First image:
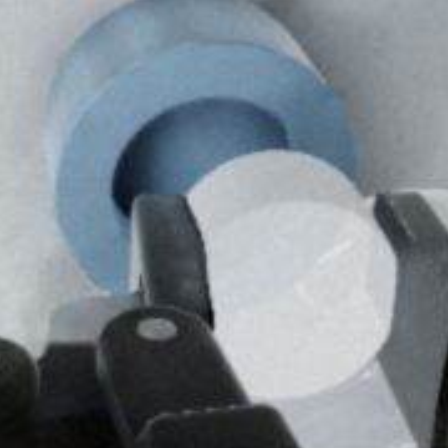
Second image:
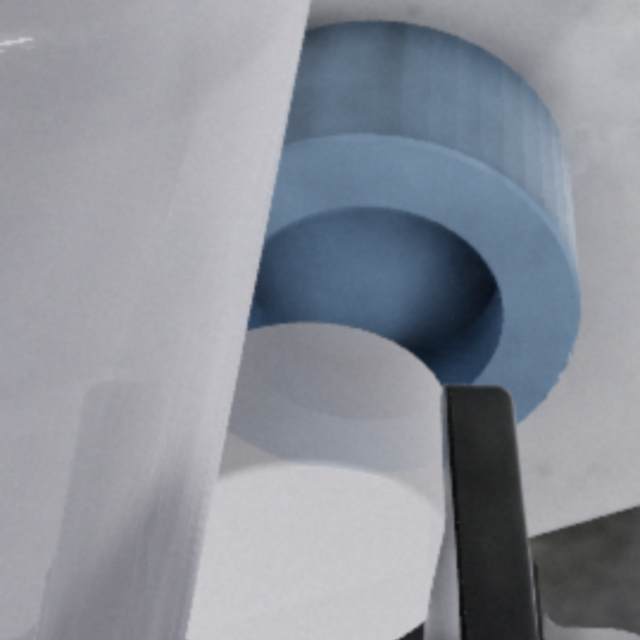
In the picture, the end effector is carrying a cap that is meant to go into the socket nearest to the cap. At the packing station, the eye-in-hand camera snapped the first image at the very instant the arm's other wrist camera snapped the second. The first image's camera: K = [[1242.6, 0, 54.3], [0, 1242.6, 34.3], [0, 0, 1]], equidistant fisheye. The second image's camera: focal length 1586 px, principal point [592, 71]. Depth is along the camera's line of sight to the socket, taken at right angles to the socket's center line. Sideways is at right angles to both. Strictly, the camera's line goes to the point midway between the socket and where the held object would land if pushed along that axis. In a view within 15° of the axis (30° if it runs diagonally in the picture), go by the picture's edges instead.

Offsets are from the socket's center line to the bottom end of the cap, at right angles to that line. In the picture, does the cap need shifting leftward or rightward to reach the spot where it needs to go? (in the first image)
It needs shifting leftward.

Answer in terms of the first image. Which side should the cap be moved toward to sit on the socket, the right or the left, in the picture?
left

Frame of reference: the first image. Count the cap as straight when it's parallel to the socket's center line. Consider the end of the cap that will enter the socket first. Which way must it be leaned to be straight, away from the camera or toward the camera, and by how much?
Toward the camera, 5.4°

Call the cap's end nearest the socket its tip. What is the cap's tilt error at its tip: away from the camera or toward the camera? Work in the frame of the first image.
The tip is off by 5.4° away from the camera.

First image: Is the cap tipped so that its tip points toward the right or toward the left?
Its tip points toward the right.

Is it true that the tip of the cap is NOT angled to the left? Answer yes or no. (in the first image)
yes

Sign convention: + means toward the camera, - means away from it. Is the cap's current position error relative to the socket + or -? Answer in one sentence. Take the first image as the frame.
The error is -.

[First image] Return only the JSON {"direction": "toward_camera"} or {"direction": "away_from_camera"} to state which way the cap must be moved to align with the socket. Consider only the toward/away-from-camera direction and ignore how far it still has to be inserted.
{"direction": "toward_camera"}
